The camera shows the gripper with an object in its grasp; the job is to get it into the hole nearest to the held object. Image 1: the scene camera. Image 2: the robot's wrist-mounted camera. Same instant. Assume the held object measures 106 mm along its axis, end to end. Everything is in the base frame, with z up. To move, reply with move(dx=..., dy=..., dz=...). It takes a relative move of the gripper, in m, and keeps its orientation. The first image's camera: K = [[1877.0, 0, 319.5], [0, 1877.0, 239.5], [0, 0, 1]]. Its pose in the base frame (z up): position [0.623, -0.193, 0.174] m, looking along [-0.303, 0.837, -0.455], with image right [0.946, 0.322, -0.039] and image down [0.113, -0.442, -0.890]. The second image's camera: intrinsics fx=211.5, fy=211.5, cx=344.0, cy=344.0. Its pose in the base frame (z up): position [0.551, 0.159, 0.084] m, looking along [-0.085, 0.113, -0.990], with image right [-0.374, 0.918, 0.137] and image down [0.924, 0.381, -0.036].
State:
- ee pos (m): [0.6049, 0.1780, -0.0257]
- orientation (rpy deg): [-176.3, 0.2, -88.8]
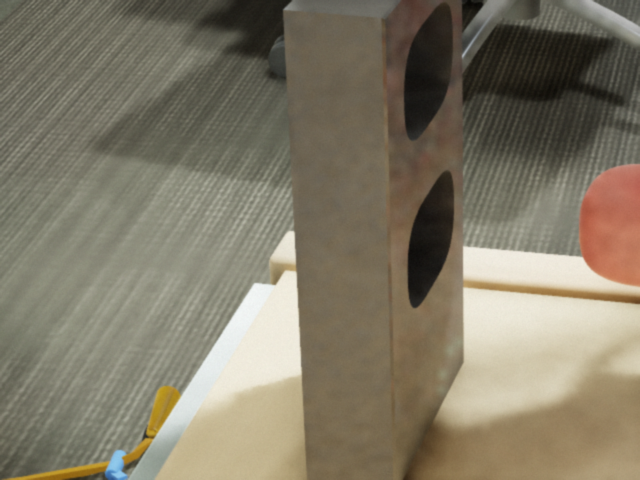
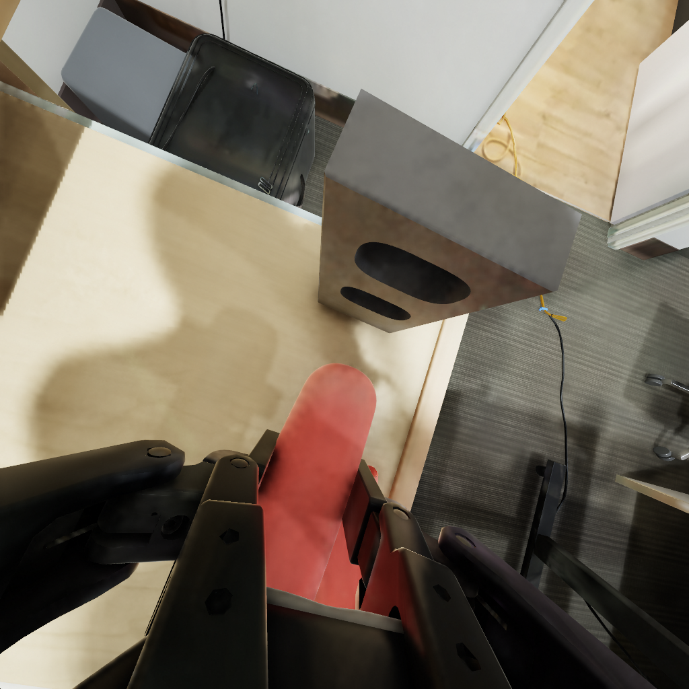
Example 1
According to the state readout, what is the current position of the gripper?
[0.6049, 0.1780, -0.0257]
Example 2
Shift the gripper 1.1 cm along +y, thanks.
move(dx=0.0000, dy=0.0110, dz=0.0000)
